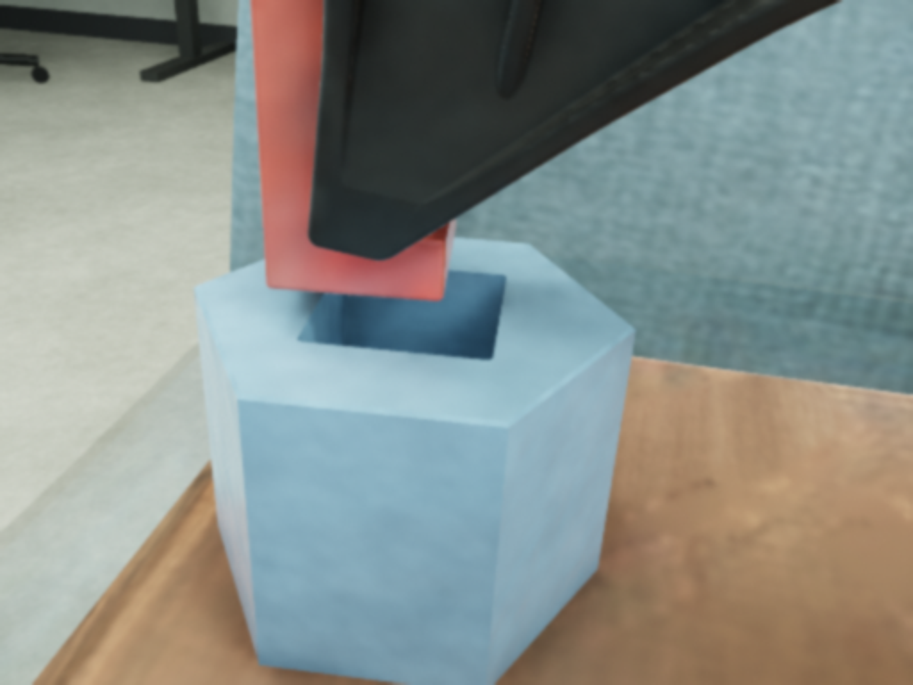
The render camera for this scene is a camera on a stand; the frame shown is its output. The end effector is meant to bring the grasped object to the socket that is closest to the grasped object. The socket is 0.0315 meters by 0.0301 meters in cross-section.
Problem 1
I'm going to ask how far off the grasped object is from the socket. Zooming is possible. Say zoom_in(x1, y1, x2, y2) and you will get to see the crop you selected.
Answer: zoom_in(30, 0, 540, 510)
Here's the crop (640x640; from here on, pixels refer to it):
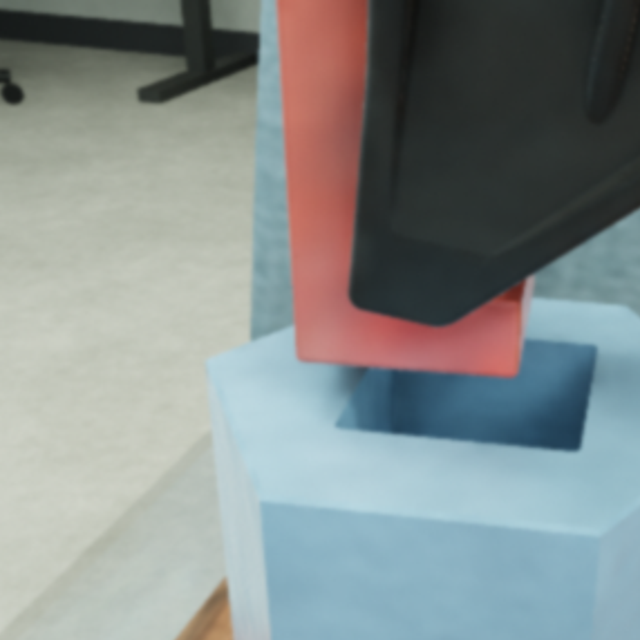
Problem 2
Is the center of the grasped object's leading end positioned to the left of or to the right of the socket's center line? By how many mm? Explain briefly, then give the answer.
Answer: Lower end at (423, 325), socket at (476, 383)
Gap along the axis ≈ 5.8 mm
Pushed straight in, it lands at (423, 365)
Its miss has a component of 53.0 px to the left
Scale that way ≈ 7.46 px/mm
Offset = 53.0 / 7.46 = 7.1 mm
Answer: 7.1 mm left
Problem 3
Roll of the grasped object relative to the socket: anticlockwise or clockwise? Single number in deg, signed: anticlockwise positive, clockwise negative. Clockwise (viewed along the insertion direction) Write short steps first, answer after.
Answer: Across its lower end, its midline runs from (322, 318) to (526, 333)
Matched to the socket, that would run from (323, 316) to (525, 335)
So it's rolled about 3° anticlockwise
Answer: +3
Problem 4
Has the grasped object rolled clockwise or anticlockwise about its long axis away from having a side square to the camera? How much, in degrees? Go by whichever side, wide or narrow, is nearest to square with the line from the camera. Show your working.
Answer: Across its lower end, its midline runs from (322, 318) to (526, 333)
Square to the camera, that would run from (319, 324) to (526, 327)
So it's rolled about 9° clockwise
Answer: 9° clockwise
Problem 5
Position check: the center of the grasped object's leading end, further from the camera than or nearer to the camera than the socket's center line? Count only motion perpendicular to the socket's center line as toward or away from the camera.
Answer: Further
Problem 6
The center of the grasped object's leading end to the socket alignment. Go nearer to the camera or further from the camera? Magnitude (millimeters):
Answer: 5.3 mm nearer
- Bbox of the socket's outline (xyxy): [333, 326, 598, 452]
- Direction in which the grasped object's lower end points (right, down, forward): [-0.05, 0.88, 0.48]
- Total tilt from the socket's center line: 0°
